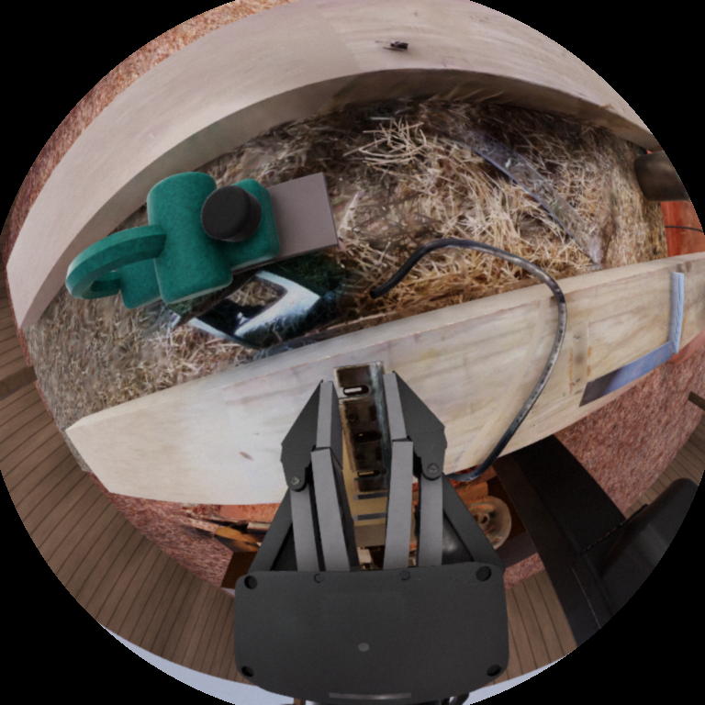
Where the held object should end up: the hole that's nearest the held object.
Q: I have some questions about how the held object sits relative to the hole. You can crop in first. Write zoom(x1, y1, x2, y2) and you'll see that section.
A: zoom(280, 330, 500, 550)
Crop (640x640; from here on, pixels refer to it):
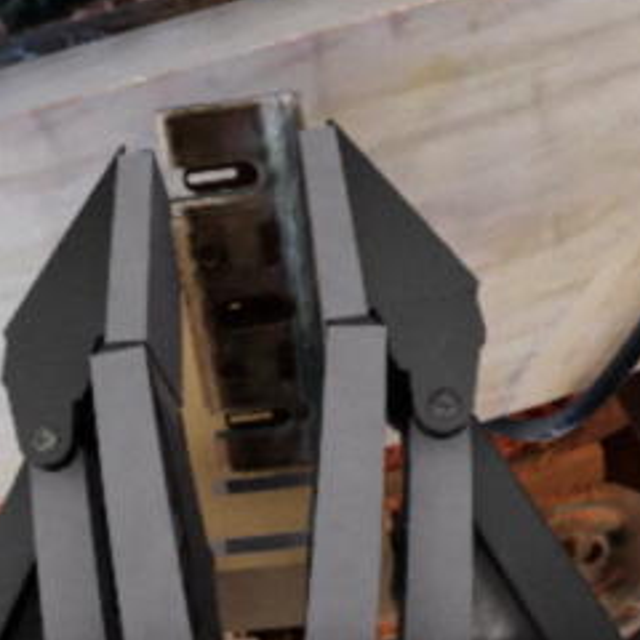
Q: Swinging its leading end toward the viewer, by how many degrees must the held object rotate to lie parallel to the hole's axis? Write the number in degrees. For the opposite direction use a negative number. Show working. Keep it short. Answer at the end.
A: Leading end at (282, 466)
50 mm back along its center line: (253, 262)
If it were straight, that would be at (254, 285)
The difference has a component of 25.9 px away from the viewer
At about 2.99 px/mm, that's 25.9 / 2.99 = 8.7 mm
Its rear end leans asin(8.7 / 50) = 10° that way, so its leading end points toward the viewer
So: -10
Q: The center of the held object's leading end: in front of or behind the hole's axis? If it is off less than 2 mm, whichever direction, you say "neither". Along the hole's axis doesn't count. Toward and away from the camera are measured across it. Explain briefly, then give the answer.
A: Leading end at (282, 466), hole at (286, 481)
Gap along the axis ≈ 8.8 mm
Pushed straight in, it lands at (286, 490)
Its miss has a component of 9.5 px toward the viewer
Scale that way ≈ 3.26 px/mm
Offset = 9.5 / 3.26 = 2.9 mm
So: in front
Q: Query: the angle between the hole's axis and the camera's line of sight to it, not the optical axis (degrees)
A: 40
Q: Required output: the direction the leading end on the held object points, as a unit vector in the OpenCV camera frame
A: [0.15, 0.98, 0.13]
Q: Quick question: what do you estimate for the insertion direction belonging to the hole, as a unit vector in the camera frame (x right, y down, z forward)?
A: [0.15, 0.94, 0.30]
